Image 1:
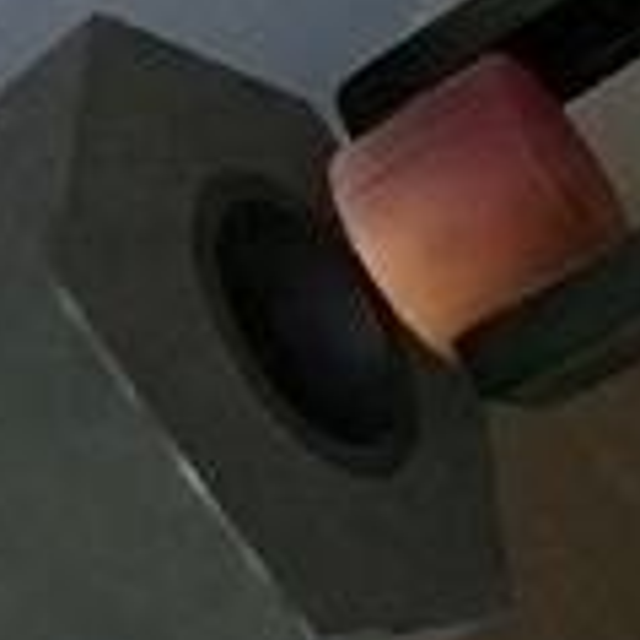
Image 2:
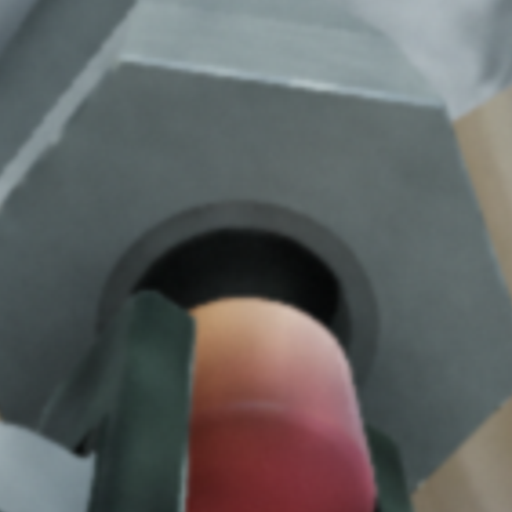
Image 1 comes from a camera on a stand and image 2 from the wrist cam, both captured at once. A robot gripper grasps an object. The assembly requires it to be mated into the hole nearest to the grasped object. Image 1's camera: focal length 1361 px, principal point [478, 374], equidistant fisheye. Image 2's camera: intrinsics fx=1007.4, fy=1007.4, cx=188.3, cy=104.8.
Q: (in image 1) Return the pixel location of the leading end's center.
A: [407, 257]

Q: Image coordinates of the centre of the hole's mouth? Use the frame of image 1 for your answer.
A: [312, 319]

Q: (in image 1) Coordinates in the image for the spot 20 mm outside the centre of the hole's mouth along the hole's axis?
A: [469, 222]

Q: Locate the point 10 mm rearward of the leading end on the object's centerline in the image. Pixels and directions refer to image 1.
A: [490, 204]

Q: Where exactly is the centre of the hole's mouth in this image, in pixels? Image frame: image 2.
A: [237, 332]

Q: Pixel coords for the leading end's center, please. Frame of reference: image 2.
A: [241, 391]

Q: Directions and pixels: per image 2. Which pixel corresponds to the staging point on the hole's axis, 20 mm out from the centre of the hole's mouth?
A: [243, 425]

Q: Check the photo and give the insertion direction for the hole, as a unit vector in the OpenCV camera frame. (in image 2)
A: [0.01, -0.28, 0.96]

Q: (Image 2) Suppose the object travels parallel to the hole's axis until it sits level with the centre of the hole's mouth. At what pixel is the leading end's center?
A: [237, 337]

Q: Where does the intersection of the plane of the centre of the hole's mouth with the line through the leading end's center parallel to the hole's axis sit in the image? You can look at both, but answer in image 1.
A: [313, 316]

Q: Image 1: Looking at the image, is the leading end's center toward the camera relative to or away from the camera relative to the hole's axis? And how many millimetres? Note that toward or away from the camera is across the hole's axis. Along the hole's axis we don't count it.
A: Away, 0.7 mm

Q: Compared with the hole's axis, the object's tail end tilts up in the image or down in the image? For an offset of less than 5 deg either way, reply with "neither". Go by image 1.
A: neither
